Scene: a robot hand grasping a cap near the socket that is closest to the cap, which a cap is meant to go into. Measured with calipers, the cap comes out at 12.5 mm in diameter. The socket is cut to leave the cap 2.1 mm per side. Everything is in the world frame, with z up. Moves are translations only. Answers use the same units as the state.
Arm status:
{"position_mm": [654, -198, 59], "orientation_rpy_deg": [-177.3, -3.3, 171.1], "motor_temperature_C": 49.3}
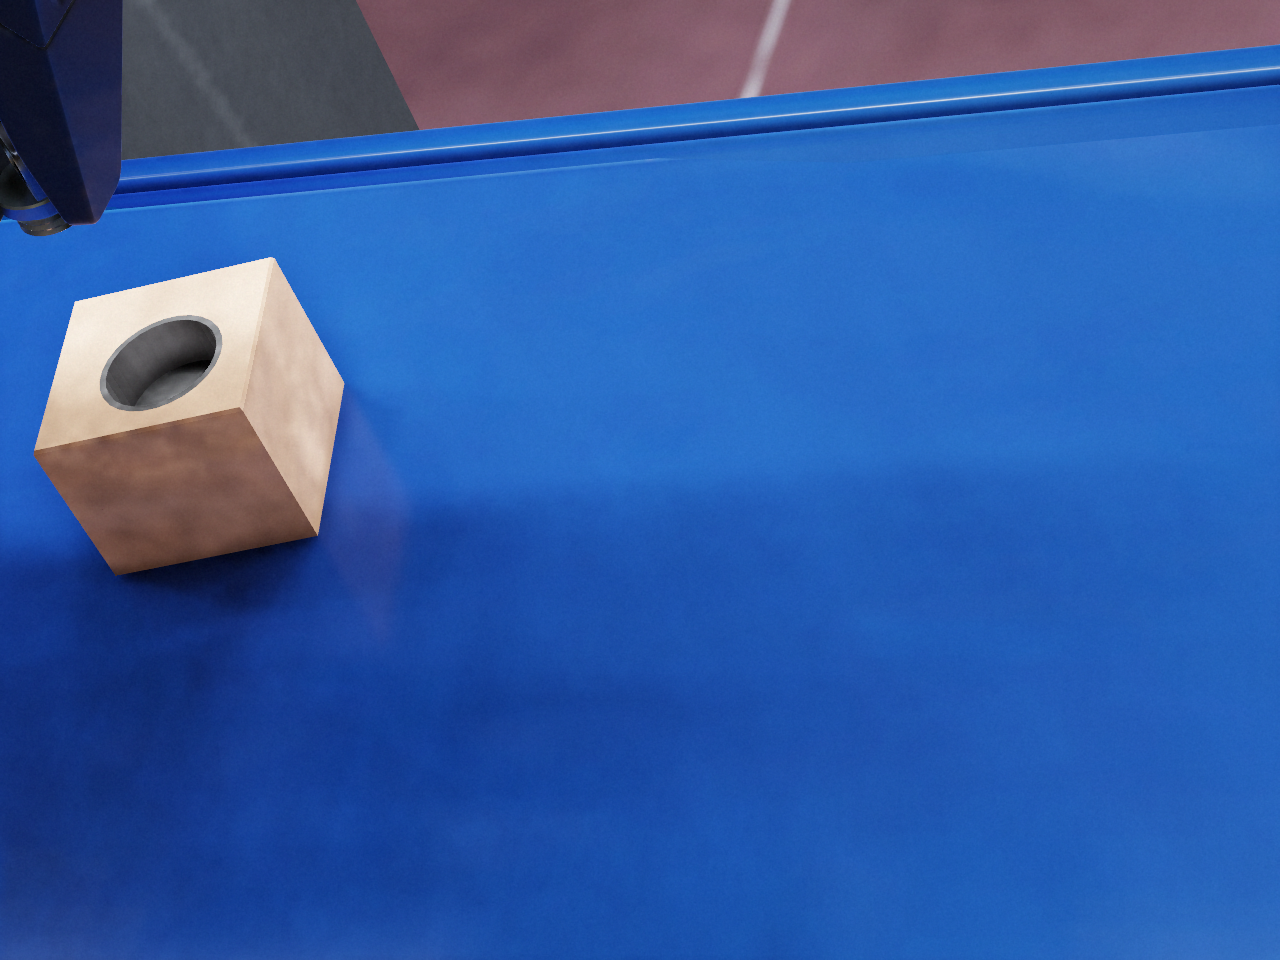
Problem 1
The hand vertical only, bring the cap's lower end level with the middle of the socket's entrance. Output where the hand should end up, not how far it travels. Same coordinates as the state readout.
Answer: [654, -198, 28]
